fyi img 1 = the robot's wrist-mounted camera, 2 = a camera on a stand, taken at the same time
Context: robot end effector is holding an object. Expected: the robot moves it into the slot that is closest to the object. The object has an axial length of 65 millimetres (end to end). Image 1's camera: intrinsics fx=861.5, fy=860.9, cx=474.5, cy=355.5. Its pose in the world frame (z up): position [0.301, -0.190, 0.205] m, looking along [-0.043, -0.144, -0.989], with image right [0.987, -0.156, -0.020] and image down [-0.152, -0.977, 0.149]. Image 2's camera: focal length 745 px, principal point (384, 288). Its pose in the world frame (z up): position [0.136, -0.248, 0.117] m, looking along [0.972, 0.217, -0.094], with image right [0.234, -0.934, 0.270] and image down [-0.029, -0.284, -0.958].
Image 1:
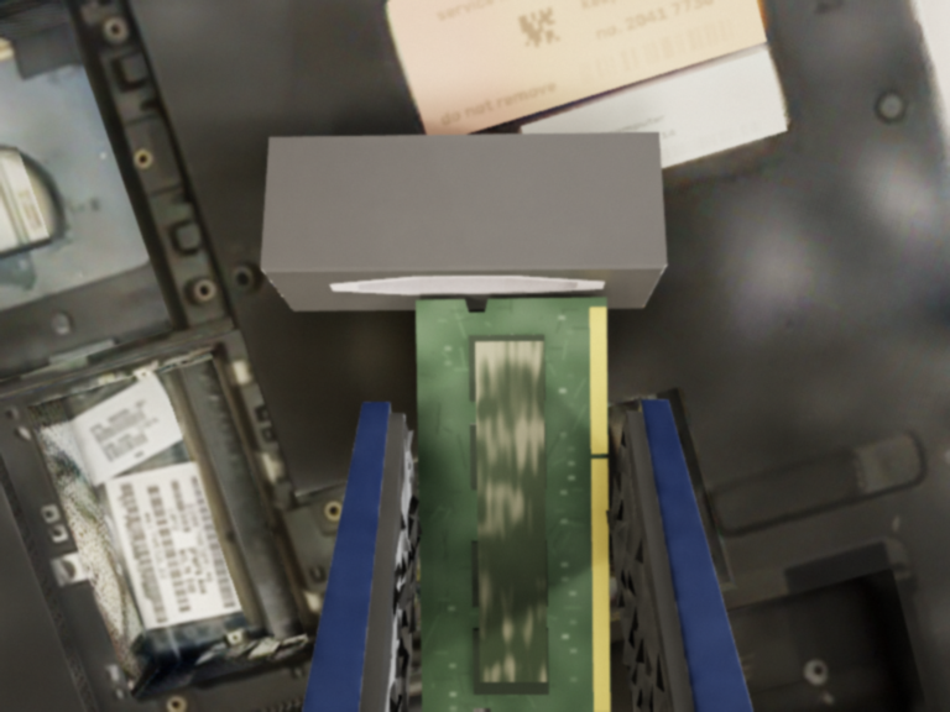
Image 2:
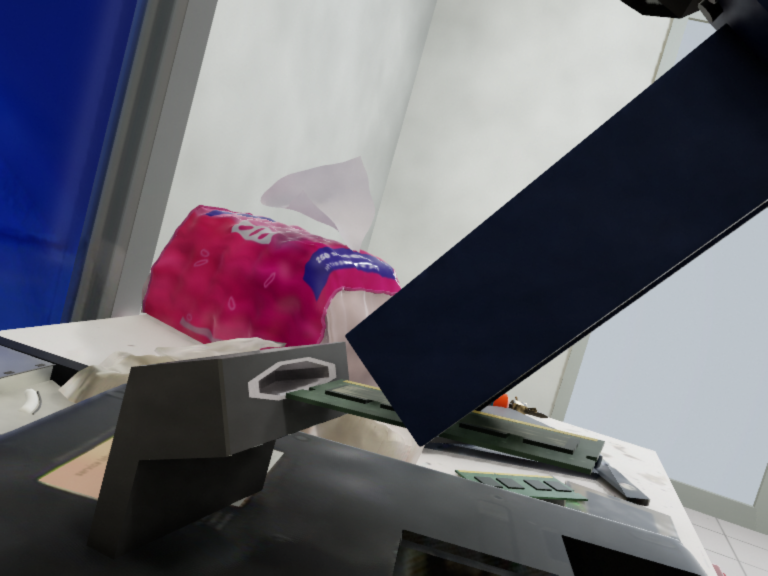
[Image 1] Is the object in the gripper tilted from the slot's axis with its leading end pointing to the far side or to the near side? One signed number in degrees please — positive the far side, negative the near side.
-16
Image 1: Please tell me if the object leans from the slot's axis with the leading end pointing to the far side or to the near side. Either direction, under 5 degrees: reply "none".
Near side
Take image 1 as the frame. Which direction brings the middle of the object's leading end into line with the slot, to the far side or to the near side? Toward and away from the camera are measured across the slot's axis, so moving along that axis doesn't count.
Near side
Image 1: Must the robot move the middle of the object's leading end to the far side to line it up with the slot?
No
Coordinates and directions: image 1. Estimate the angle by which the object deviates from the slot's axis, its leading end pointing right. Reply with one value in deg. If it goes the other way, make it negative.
-1
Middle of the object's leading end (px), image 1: (510, 298)
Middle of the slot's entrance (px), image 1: (466, 285)
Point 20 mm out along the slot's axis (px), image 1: (466, 417)
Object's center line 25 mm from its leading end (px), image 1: (513, 461)
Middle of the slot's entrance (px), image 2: (296, 377)
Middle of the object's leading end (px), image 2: (315, 387)
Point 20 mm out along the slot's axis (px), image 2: (377, 370)
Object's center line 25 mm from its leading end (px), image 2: (414, 412)
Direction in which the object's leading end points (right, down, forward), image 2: [-0.92, -0.17, 0.36]
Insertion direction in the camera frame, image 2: [-0.92, 0.11, 0.37]
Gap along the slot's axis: 1.1 mm
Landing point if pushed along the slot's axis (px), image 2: (311, 388)
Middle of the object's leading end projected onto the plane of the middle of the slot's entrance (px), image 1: (510, 292)
